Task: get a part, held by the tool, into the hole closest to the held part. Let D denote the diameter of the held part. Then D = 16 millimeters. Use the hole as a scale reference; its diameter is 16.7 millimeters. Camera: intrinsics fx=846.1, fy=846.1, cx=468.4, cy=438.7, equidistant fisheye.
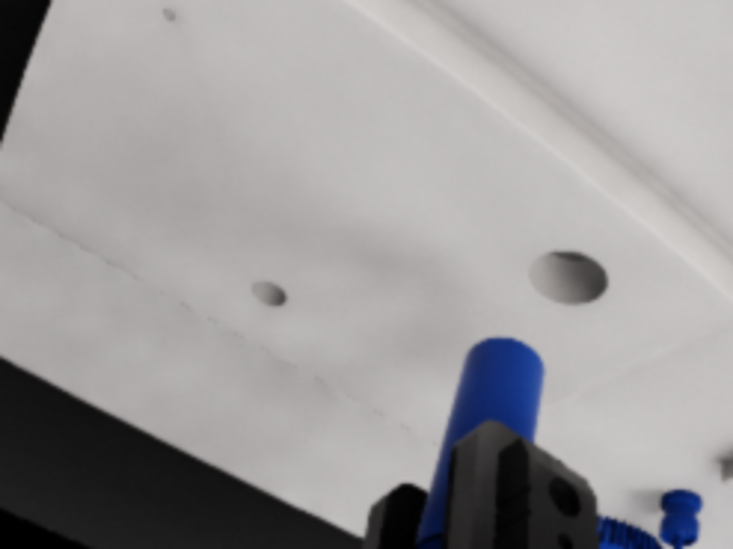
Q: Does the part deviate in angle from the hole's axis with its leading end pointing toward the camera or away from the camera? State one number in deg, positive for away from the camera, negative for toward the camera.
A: 15
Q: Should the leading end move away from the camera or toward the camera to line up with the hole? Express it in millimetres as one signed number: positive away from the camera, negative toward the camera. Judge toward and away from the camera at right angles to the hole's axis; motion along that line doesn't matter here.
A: -1
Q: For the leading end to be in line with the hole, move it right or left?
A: Right
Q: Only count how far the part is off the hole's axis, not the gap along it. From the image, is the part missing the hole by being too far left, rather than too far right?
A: Yes
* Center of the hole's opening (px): (567, 279)
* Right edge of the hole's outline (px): (606, 286)
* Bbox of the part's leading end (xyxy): [464, 335, 545, 398]
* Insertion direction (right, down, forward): [0.18, -0.85, 0.50]
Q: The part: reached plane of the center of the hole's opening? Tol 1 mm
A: No
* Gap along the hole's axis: 25 mm
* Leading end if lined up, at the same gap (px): (553, 372)
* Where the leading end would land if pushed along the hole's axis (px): (522, 275)
